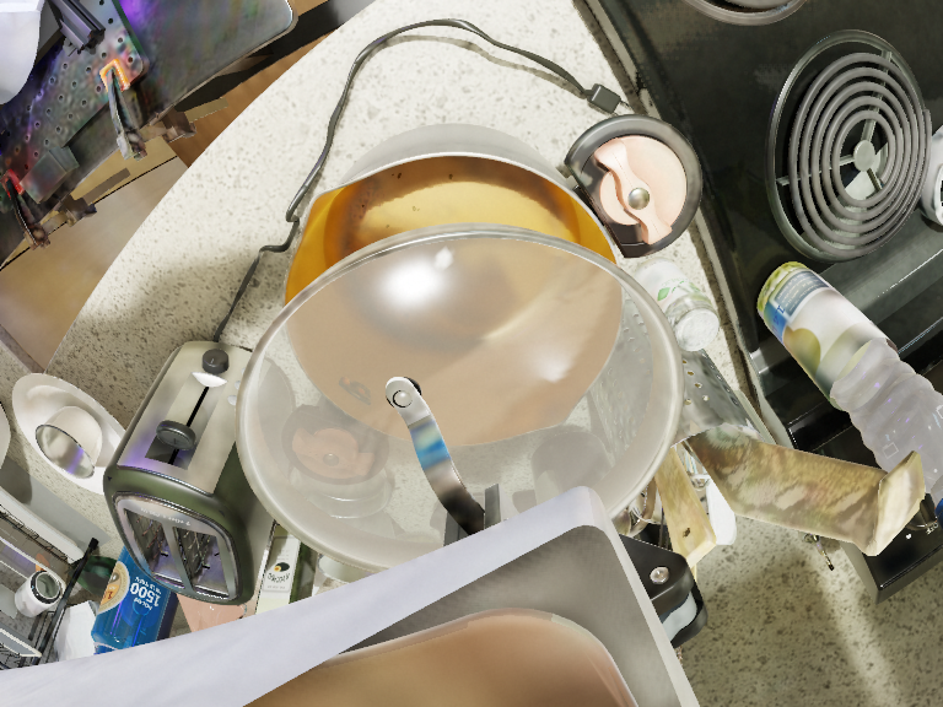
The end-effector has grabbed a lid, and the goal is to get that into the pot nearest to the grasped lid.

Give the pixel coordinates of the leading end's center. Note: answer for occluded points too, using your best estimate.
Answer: [463, 422]
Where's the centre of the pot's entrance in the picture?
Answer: [456, 326]
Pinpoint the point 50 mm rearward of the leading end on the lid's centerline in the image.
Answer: [479, 494]
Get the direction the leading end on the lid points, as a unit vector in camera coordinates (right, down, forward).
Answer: [-0.15, -0.54, 0.83]
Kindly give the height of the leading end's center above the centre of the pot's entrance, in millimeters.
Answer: 75 mm
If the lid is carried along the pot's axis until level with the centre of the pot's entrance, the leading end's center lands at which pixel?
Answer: [459, 342]
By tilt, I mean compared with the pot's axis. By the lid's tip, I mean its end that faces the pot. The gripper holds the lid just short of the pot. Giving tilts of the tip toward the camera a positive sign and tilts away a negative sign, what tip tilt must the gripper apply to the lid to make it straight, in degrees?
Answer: +3°
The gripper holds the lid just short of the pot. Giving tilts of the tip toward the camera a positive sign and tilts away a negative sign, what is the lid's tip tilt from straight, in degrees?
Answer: -3°
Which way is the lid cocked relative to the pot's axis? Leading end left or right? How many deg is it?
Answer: Left, 6°
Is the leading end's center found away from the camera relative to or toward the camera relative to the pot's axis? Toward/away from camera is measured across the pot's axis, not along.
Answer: Away
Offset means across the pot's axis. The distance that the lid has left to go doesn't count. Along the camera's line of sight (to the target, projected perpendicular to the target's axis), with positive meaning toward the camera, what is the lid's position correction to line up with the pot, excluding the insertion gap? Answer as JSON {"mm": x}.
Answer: {"mm": 12}
